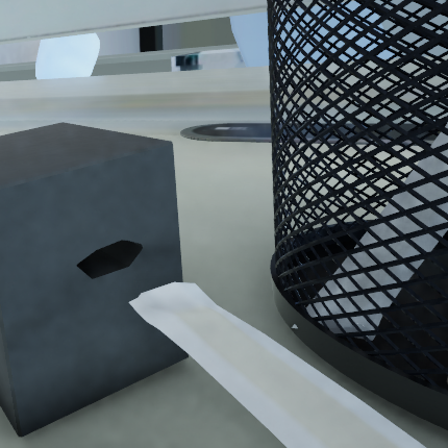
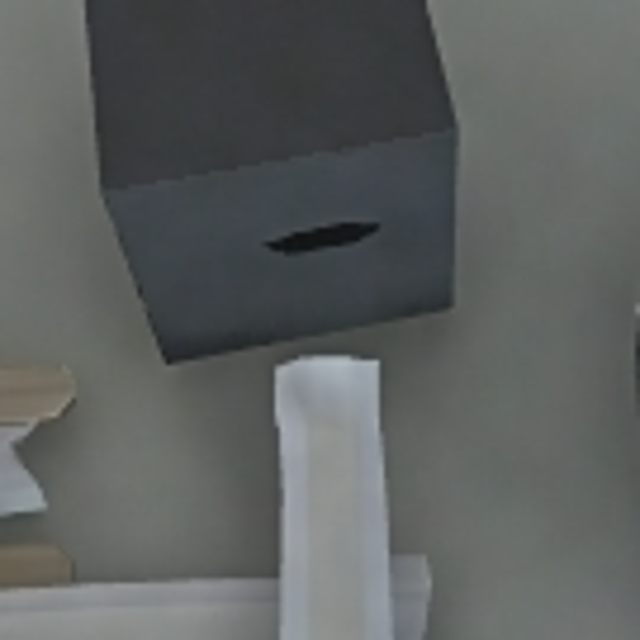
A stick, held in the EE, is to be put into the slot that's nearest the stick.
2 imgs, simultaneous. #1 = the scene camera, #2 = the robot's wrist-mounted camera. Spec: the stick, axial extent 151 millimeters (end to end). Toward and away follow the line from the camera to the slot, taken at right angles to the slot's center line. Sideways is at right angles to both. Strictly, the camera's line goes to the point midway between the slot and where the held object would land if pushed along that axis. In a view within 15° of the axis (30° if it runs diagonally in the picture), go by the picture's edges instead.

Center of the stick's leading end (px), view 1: (160, 292)
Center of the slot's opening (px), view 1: (110, 258)
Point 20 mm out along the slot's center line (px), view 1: (200, 311)
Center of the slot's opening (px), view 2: (321, 238)
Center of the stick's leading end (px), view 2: (328, 359)
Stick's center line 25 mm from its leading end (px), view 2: (332, 612)
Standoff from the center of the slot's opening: 14.2 mm
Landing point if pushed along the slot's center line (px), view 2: (306, 238)
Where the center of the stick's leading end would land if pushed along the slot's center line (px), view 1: (102, 257)

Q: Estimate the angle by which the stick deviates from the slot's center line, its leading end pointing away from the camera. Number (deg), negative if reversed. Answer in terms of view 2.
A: 0

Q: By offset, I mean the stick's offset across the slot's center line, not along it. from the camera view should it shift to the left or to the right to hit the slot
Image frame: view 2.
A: to the right

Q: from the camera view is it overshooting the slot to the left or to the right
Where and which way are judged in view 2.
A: to the left

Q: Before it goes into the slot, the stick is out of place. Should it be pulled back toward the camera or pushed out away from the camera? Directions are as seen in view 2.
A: Pushed out

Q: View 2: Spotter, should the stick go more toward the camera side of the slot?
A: No

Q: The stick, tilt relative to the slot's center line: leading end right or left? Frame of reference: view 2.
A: Right
